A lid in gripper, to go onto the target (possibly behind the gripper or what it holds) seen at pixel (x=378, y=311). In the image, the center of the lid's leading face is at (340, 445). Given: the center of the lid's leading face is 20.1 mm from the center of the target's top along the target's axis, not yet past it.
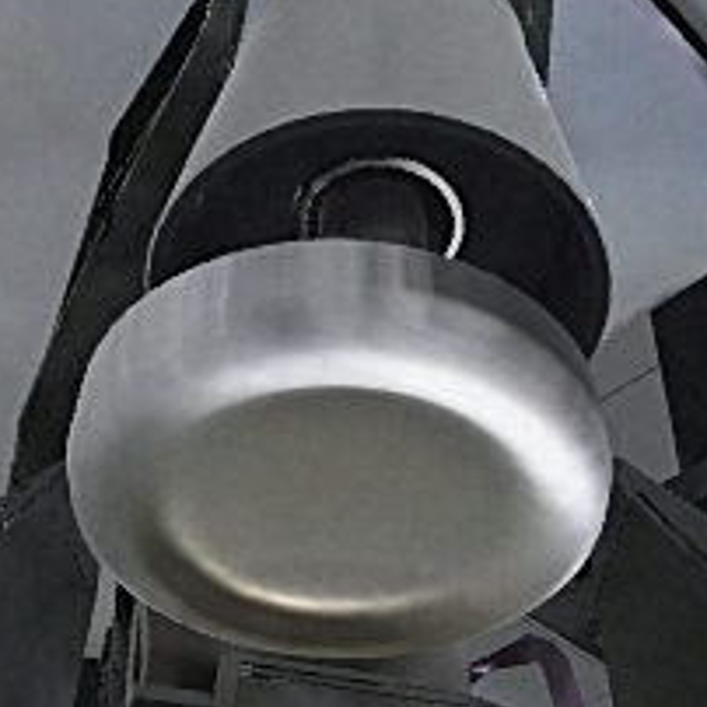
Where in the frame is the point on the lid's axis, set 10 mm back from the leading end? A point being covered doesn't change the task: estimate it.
(338, 507)

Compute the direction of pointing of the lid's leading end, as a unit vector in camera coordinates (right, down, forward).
[0.02, -0.76, 0.65]

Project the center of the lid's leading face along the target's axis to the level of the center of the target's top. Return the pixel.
(346, 335)

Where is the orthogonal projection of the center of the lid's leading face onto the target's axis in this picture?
(375, 421)

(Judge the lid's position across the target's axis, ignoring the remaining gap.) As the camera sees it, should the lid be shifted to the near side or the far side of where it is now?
the near side

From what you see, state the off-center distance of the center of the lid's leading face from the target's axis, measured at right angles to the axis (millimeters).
6.3
